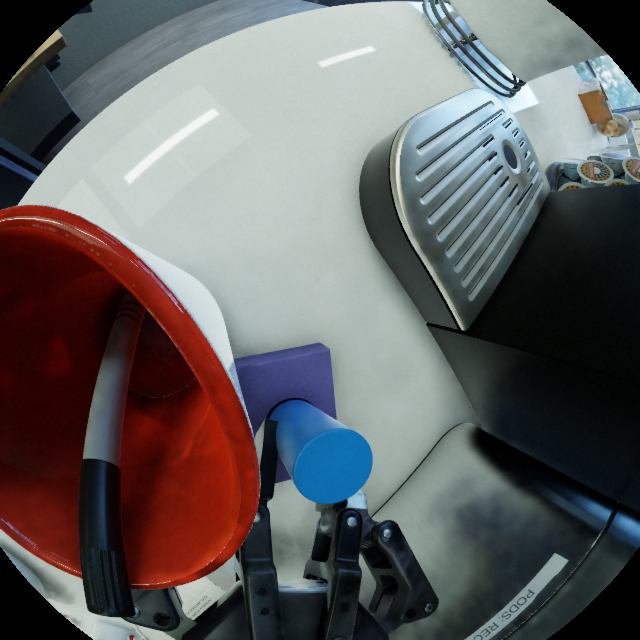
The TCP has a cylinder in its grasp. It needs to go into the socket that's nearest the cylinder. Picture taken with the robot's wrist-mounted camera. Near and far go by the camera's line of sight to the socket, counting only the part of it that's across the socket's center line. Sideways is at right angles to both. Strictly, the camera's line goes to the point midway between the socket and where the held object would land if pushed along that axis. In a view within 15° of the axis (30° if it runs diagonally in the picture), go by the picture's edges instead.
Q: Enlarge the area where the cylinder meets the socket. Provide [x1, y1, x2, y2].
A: [200, 390, 400, 590]
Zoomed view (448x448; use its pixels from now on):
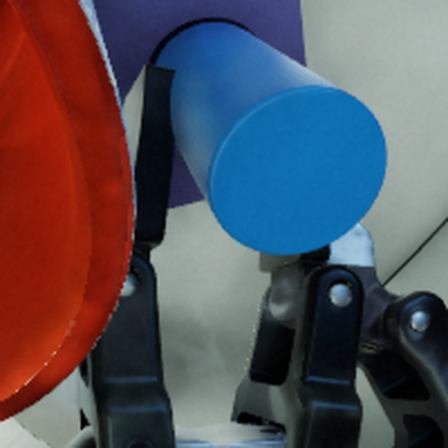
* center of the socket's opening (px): (207, 72)
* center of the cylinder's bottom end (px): (212, 80)
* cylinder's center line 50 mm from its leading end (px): (282, 156)
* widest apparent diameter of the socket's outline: 122 px
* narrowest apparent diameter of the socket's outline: 101 px
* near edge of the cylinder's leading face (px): (184, 29)
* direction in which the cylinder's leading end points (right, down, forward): [-0.31, 0.11, 0.94]
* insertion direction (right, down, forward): [-0.34, -0.15, 0.93]
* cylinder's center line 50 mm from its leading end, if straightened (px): (287, 215)

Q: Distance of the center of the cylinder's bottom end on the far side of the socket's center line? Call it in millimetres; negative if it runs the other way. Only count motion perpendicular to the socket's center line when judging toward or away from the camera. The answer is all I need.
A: -0.3

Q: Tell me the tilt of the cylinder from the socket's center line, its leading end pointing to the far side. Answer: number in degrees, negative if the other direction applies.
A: 14

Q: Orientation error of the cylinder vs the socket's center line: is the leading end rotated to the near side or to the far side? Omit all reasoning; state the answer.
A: far side
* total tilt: 15°
